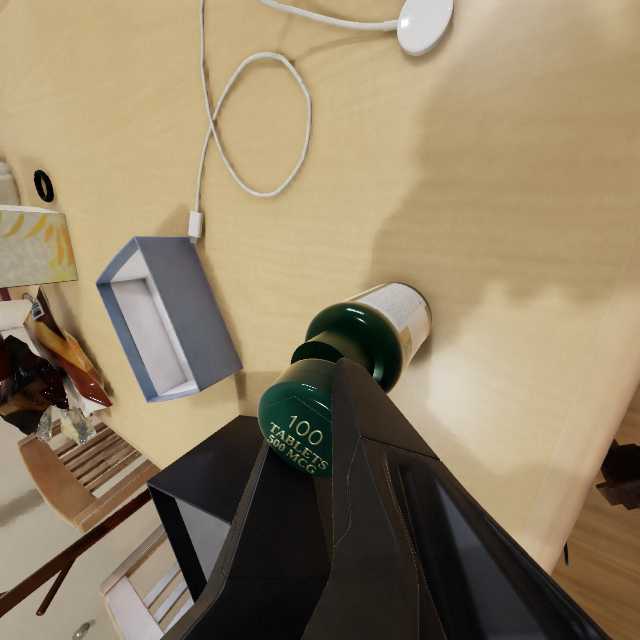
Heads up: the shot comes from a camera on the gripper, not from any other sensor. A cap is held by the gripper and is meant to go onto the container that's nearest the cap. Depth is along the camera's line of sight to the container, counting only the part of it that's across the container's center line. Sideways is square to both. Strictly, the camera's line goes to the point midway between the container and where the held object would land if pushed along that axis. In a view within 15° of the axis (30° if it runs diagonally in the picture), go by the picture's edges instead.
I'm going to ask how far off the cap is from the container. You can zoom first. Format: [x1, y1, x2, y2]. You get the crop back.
[230, 270, 440, 480]
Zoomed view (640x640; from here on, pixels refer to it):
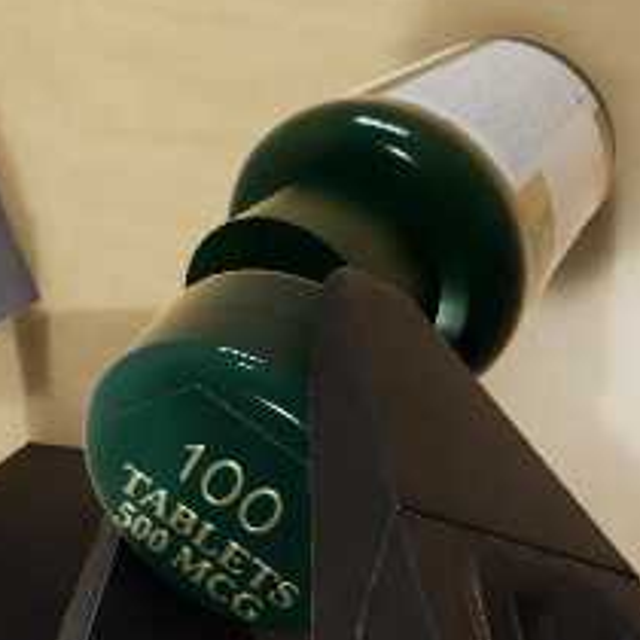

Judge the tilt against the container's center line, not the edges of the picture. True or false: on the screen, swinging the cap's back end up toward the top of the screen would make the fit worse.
False

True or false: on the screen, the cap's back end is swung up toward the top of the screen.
False

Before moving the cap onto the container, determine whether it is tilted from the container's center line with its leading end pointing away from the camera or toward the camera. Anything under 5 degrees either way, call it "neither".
neither
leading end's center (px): [287, 402]
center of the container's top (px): [277, 327]
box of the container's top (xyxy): [184, 217, 386, 434]
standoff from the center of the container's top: 4.2 mm
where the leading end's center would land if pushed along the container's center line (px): [303, 386]
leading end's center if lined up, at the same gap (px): [260, 341]
